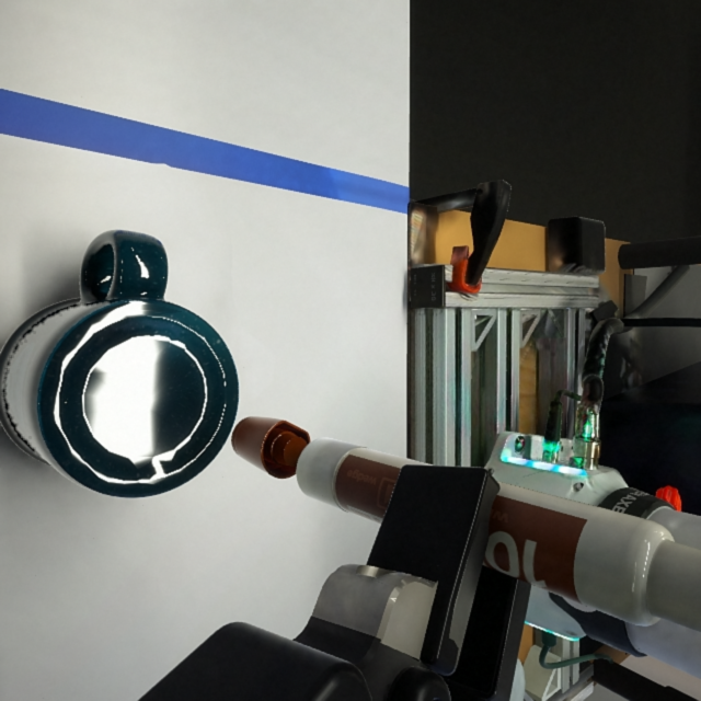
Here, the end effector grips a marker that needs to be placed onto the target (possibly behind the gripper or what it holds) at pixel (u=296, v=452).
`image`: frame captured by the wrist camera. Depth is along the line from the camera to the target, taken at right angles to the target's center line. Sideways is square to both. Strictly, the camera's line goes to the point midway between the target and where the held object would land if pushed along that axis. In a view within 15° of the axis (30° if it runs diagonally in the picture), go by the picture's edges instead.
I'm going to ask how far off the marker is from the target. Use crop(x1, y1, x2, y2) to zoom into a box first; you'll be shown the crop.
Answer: crop(250, 350, 410, 510)
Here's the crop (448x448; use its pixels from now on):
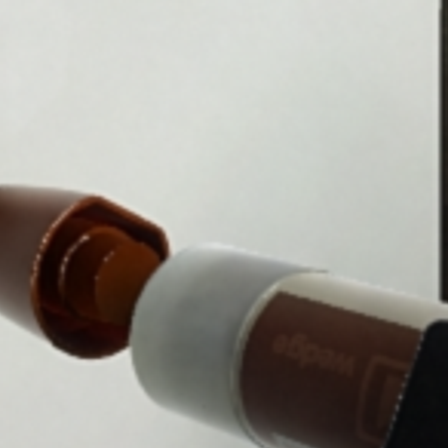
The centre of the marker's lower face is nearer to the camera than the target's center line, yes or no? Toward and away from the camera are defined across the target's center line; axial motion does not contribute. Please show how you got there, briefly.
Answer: Leading end at [198, 328], target at [130, 284]
Gap along the axis ≈ 11.5 mm
Pushed straight on, it lands at [135, 307]
Its miss has a component of 12.4 px further from the camera
Scale that way ≈ 7.34 px/mm
Offset = 12.4 / 7.34 = 1.7 mm
So: no
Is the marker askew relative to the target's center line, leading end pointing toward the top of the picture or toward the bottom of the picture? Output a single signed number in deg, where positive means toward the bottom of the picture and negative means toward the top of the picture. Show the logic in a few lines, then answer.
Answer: Leading end at [198, 328]
20 mm back along its center line: [328, 370]
If it were straight, that would be at [326, 370]
The difference has a component of 1.2 px toward the top of the picture
At about 10.87 px/mm, that's 1.2 / 10.87 = 0.1 mm
Its back end leans asin(0.1 / 20) = 0° that way
So: 0
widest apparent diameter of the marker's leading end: 176 px
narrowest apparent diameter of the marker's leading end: 131 px
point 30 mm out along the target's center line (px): [310, 341]
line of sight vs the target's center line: 36°
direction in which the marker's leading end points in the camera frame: [-0.65, -0.04, 0.76]
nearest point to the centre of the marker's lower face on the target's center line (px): [193, 304]
